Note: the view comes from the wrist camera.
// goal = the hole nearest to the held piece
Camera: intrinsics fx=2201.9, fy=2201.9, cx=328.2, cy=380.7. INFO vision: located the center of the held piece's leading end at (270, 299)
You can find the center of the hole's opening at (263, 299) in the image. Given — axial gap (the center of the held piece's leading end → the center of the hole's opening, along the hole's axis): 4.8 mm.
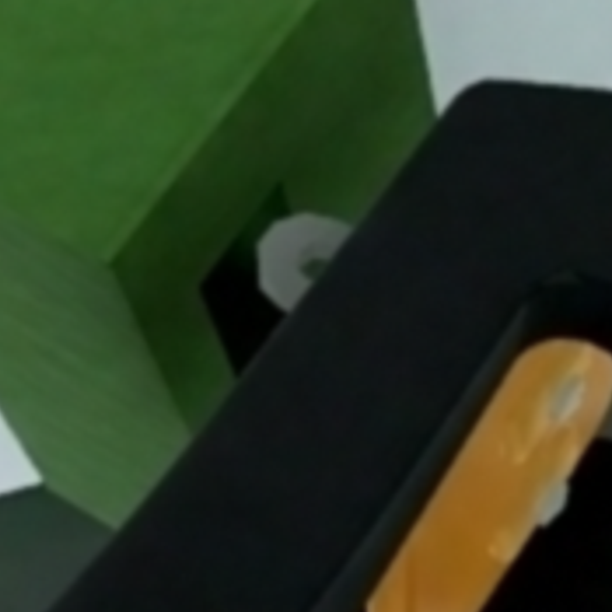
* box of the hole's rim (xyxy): [198, 179, 321, 409]
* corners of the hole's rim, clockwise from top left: (280, 179), (321, 310), (248, 409), (198, 286)
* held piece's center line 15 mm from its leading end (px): (480, 410)
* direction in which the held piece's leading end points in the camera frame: [-0.84, -0.45, 0.30]
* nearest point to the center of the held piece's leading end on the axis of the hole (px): (322, 330)
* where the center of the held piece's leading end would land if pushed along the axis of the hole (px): (208, 266)
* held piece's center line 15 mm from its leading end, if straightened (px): (474, 409)
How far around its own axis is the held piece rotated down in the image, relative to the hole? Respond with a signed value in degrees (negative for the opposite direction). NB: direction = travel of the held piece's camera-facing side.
-8
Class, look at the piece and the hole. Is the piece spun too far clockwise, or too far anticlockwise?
clockwise
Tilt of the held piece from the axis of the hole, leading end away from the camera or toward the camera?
toward
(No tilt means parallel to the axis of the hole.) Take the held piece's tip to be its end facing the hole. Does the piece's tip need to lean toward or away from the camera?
It needs to lean away from the camera.
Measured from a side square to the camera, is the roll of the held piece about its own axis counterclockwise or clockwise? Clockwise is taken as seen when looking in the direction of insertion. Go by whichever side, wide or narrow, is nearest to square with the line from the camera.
clockwise
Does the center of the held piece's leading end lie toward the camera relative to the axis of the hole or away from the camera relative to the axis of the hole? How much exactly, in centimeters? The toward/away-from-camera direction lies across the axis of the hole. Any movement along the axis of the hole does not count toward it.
0.97 cm toward
